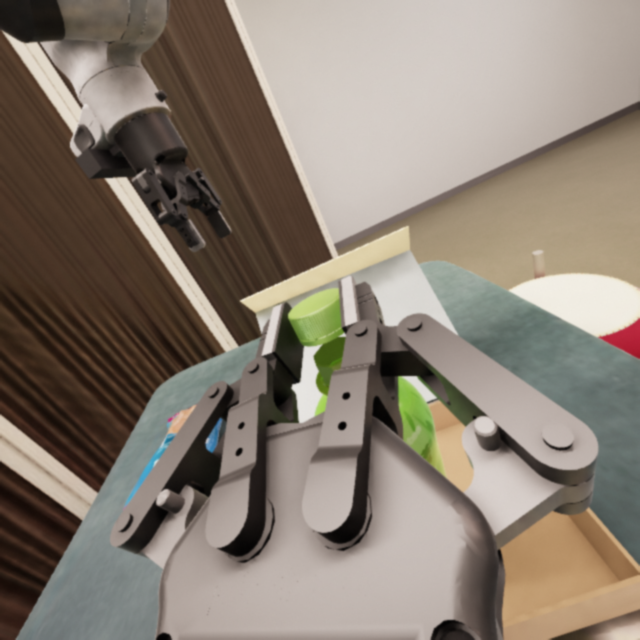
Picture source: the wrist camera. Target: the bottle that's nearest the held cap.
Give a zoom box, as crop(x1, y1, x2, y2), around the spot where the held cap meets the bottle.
crop(280, 300, 380, 400)
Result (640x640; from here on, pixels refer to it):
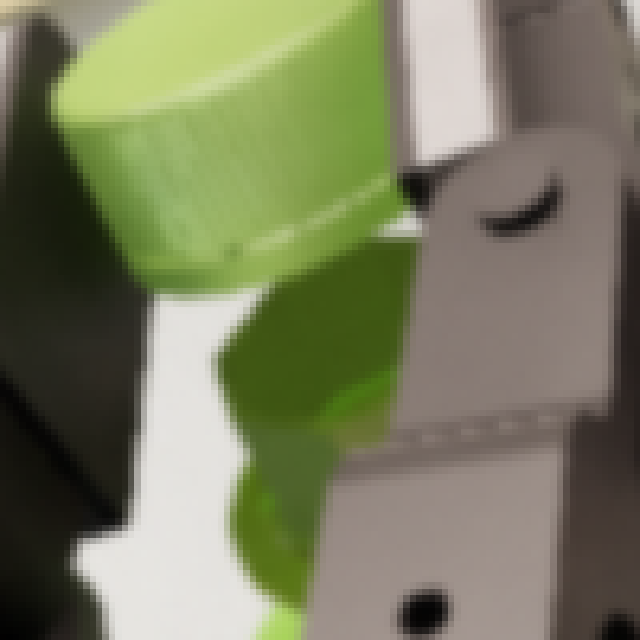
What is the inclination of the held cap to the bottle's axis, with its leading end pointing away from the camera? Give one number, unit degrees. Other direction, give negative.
-7
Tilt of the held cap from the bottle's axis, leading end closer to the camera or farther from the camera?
Closer
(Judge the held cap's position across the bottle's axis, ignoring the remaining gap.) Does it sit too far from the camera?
Yes.
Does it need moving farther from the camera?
No.
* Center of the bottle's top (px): (353, 327)
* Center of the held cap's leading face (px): (306, 187)
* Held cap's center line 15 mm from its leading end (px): (222, 22)
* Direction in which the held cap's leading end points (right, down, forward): [0.43, 0.84, 0.33]
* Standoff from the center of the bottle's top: 11 mm
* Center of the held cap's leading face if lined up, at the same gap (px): (300, 219)
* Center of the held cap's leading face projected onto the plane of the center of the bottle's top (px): (357, 293)
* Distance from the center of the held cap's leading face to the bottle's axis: 4 mm
